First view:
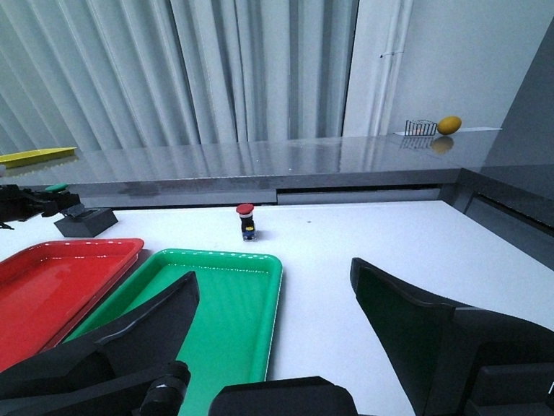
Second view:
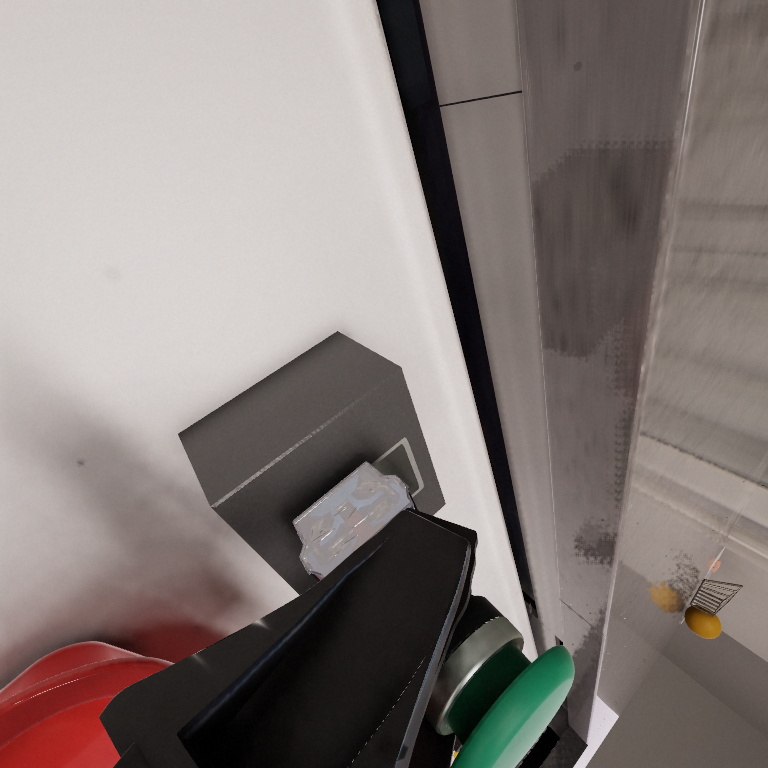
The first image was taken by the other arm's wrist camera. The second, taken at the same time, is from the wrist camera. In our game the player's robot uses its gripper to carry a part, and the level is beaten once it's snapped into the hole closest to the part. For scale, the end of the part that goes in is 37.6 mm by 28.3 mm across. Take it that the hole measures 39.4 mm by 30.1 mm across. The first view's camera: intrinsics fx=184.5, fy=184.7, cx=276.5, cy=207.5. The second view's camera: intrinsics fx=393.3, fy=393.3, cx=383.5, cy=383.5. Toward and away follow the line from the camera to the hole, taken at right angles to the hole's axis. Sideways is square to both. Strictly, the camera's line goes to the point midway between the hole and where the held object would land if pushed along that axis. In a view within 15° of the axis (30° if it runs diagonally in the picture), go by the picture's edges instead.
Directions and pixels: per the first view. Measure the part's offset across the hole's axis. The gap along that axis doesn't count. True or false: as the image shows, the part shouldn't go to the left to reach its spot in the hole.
True
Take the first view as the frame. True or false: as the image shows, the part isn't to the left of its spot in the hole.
False
